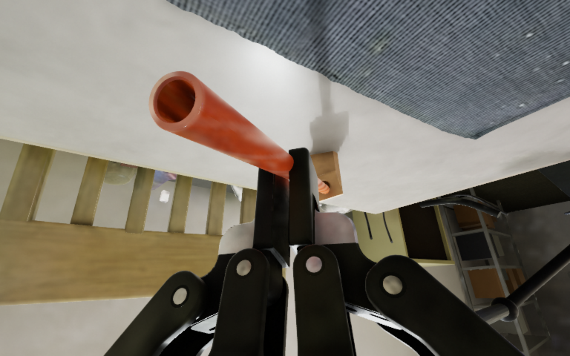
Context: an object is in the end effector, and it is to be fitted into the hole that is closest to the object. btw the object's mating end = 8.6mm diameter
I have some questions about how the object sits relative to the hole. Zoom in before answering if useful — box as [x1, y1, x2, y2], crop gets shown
[270, 140, 370, 240]
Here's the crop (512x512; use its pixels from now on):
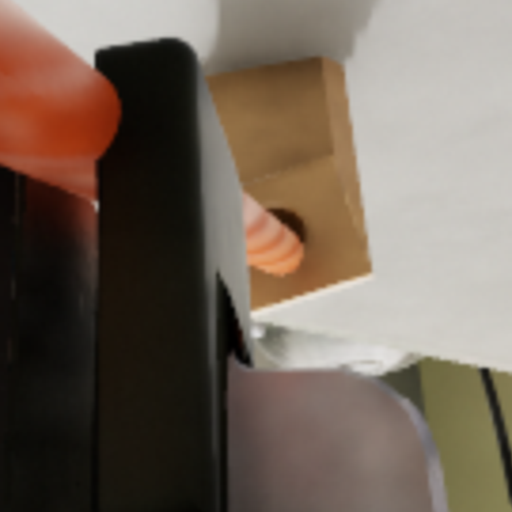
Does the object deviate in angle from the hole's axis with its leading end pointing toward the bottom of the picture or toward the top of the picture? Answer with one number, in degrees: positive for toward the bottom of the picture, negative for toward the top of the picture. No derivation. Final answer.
1
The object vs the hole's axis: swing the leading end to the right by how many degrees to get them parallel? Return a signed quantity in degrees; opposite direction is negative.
-1
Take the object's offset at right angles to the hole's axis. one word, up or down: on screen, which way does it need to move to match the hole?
up
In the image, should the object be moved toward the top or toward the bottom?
Top
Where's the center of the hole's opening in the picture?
(269, 235)
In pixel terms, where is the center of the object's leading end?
(279, 251)
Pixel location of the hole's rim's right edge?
(305, 235)
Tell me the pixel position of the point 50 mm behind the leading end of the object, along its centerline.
(250, 233)
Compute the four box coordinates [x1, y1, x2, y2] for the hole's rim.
[234, 200, 305, 271]
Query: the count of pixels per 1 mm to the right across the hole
5.3
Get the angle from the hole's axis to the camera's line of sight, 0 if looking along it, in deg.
5°
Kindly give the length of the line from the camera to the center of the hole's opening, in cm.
26.1 cm
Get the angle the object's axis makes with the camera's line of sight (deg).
6°
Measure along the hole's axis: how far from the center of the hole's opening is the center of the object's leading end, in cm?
Hard to tell from nearly end-on: about 0.00 to 0.60 cm. A side view would help.
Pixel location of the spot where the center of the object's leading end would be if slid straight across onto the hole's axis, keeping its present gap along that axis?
(269, 235)
